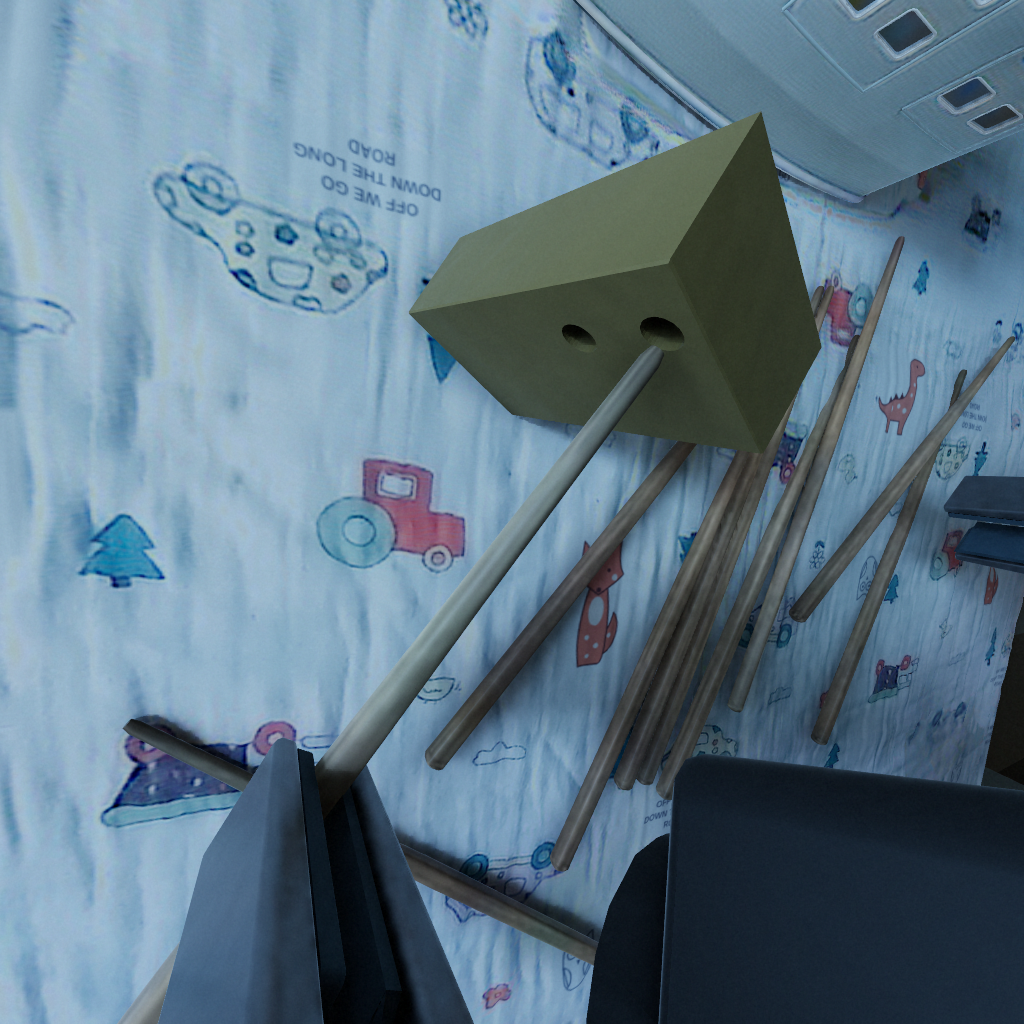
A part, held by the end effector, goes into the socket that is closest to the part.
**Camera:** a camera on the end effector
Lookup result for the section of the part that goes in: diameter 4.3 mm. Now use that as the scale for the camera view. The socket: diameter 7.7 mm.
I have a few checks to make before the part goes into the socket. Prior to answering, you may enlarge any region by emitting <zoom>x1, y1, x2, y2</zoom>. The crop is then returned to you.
<zoom>500, 280, 740, 520</zoom>
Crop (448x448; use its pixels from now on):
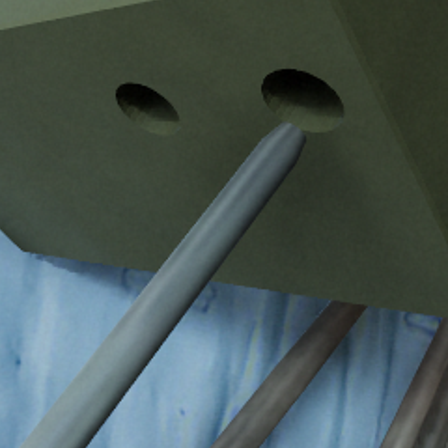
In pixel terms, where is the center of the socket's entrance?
(301, 101)
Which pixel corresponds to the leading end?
(293, 132)
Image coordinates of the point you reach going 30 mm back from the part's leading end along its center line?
(80, 412)
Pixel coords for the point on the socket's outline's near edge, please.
(316, 76)
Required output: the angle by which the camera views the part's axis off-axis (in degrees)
68.4°
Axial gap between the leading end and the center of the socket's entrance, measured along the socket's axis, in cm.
0.3 cm
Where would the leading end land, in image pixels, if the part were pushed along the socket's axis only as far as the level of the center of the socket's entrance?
(311, 102)
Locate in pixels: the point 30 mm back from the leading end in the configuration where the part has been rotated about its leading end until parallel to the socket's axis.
(114, 429)
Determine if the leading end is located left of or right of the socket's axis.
Right
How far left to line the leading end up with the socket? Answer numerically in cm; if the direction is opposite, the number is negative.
+0.1
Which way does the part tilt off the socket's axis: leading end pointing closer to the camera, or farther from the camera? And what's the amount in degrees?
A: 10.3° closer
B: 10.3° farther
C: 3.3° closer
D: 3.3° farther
A
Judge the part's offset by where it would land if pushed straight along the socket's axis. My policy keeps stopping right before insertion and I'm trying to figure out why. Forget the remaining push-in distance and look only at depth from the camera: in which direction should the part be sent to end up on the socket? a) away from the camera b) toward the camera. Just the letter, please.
a
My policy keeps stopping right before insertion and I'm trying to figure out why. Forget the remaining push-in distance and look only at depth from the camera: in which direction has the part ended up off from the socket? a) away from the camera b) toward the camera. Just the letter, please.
b
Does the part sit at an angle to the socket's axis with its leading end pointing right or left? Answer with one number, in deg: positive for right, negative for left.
+6.4
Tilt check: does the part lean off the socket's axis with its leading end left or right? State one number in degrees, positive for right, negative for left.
+6.4
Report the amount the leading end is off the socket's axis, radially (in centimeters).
0.1 cm
